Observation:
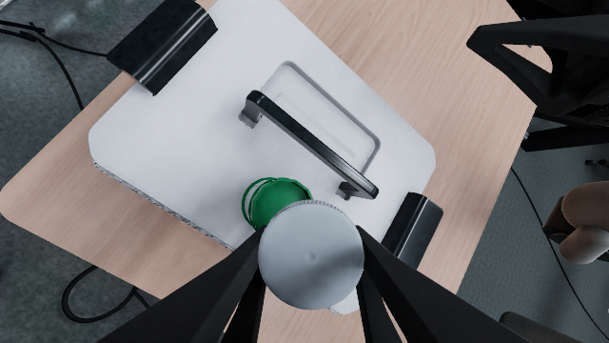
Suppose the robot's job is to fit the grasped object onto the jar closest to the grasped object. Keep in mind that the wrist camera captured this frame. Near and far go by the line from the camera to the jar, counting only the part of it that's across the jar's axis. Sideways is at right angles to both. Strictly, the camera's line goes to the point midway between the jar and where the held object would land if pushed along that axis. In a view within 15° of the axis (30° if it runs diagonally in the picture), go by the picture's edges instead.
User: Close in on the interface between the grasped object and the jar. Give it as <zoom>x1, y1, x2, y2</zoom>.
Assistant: <zoom>190, 123, 410, 343</zoom>
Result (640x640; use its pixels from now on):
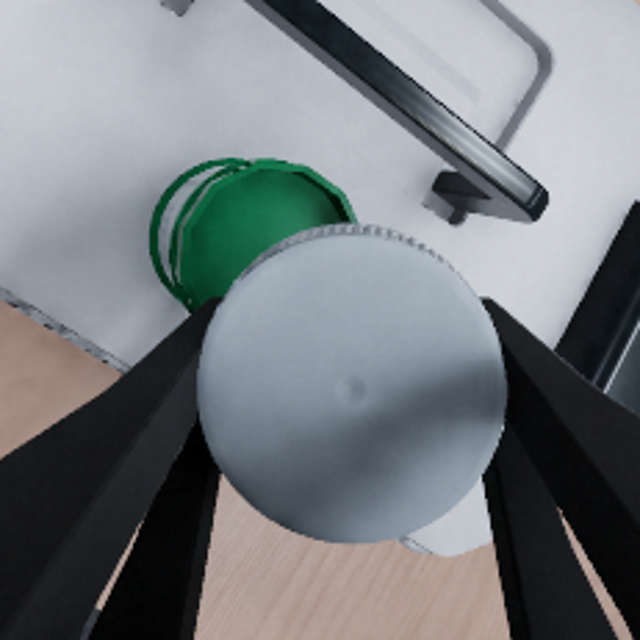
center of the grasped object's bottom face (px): [351, 366]
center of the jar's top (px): [276, 256]
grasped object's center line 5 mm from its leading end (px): [350, 379]
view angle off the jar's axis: 15°
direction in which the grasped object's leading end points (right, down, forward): [0.04, -0.01, 1.00]
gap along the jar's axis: 29.7 mm
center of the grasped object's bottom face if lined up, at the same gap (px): [326, 278]
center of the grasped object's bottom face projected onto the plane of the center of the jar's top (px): [295, 325]
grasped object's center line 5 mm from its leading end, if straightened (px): [363, 376]
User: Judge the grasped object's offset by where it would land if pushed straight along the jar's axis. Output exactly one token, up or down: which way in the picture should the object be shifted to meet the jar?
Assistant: up
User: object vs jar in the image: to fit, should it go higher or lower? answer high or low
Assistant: high
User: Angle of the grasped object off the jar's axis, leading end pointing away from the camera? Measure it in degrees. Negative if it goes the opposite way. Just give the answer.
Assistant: 16
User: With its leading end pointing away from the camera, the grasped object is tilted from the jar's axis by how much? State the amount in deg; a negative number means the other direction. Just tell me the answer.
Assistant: 16
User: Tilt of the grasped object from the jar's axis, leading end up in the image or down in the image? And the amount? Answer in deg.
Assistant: up, 14°
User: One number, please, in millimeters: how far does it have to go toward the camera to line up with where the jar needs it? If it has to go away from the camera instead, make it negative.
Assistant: +9.8 mm
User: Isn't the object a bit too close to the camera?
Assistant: No
